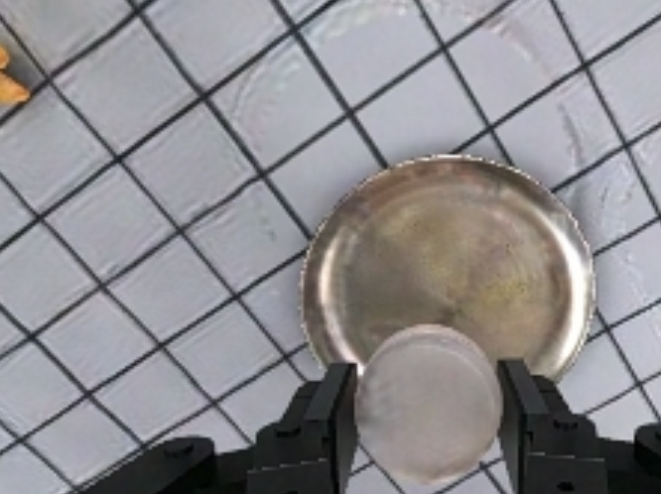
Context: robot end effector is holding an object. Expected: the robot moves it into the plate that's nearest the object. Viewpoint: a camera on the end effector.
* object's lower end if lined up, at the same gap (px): (464, 441)

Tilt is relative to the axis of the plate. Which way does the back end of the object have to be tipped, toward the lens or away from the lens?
Away from the lens

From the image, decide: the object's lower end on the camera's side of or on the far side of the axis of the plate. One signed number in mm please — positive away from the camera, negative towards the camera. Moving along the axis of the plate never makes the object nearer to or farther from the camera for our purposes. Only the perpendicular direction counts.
-17.2

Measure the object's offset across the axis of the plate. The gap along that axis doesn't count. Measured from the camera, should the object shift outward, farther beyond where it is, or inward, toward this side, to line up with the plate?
Outward
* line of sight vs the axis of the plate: 22 deg
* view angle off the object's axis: 15 deg
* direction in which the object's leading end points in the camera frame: [-0.05, -0.10, 0.99]
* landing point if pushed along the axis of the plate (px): (429, 272)
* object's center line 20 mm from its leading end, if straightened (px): (428, 434)

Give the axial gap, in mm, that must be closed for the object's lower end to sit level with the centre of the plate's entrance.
Unclear from this far: roughly 93 to 121 mm. A closer look would settle it.
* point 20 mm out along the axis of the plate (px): (453, 323)
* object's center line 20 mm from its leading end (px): (428, 413)
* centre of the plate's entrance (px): (451, 306)
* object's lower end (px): (428, 392)
